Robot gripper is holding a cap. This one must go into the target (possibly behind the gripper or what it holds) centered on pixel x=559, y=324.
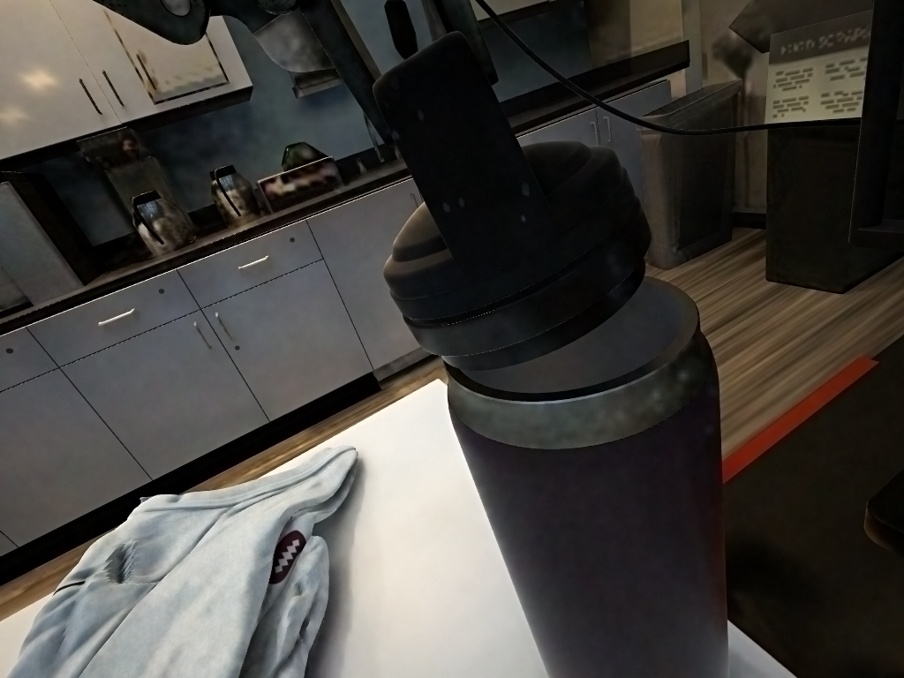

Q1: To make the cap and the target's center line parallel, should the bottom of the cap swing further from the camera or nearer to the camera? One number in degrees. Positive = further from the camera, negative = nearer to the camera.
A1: 1
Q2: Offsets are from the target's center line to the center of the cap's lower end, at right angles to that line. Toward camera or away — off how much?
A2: 5 mm away from the camera.
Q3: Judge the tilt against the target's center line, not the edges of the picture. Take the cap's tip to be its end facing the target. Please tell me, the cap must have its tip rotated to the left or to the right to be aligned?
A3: To the left.
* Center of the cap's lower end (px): [533, 301]
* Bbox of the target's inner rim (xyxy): [453, 276, 683, 392]
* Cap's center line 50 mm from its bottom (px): [461, 154]
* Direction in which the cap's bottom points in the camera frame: [0.47, 0.79, 0.38]
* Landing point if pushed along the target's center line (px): [538, 321]
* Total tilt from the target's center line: 12 degrees
